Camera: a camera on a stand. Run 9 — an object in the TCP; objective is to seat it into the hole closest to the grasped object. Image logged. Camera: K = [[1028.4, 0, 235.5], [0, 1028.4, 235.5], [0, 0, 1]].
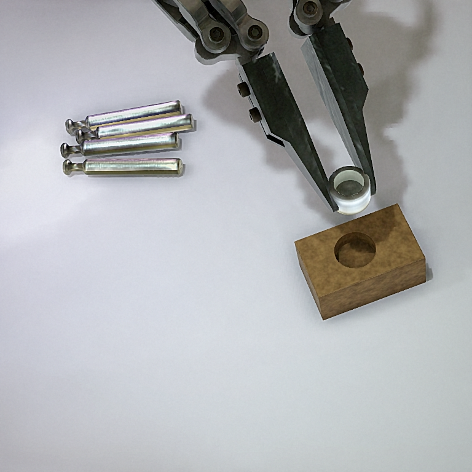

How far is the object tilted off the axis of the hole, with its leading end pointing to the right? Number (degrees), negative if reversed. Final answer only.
-1
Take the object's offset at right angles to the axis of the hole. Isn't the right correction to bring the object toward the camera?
Yes
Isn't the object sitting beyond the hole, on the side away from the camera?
Yes
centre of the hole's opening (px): (355, 250)
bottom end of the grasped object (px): (350, 200)
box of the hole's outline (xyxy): [334, 232, 376, 268]
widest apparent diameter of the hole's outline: 42 px
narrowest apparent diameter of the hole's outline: 36 px
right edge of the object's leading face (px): (370, 197)
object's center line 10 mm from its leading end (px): (349, 185)
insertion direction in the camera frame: [0.16, 0.51, 0.84]
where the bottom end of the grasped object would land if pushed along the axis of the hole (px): (355, 237)
